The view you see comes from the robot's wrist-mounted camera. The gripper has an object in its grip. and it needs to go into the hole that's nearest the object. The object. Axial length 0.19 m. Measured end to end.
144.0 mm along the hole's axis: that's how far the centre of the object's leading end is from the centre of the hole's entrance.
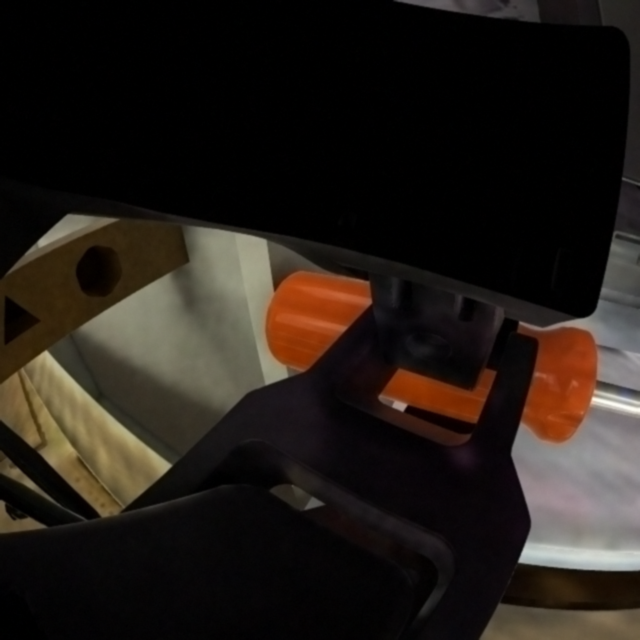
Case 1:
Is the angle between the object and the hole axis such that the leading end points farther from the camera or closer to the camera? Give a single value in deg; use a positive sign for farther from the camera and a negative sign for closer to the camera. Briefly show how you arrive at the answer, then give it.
If it were straight, the object would be seen about 59° from end-on
It's seen about 58° from end-on
Its tail end leans 59 - 58 = 1° closer to the camera, so its leading end points farther from the camera
So: 1
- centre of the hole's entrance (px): (99, 271)
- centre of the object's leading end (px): (288, 315)
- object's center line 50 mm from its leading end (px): (451, 357)
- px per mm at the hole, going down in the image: 1.6
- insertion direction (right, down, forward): [-0.88, -0.20, 0.43]
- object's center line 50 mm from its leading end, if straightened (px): (452, 353)
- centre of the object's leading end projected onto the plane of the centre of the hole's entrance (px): (97, 271)
